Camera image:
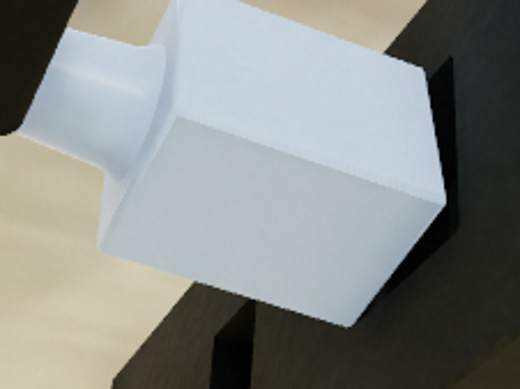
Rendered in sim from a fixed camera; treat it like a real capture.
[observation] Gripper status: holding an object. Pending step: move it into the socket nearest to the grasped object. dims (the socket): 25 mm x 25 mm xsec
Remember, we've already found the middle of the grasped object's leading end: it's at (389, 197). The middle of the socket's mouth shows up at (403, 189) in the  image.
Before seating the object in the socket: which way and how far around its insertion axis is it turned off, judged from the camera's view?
counterclockwise 13.0°
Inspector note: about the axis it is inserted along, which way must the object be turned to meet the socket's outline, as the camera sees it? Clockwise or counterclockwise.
clockwise
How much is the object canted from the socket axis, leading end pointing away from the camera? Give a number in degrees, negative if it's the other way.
-0.2
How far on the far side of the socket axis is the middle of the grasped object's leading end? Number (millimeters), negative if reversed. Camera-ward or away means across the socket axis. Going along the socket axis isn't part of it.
1.5
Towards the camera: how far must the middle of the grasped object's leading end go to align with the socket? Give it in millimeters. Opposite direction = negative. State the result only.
1.5
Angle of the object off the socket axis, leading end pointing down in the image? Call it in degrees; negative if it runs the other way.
1.6
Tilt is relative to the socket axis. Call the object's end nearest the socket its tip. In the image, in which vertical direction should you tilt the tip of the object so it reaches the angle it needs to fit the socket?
Up
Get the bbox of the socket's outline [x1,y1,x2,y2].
[355, 52, 459, 324]
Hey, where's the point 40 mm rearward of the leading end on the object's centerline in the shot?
(81, 94)
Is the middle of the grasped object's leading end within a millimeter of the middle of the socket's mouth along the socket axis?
Yes
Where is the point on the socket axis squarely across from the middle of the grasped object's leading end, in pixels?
(397, 187)
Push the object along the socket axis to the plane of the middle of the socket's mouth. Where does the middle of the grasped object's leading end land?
(395, 199)
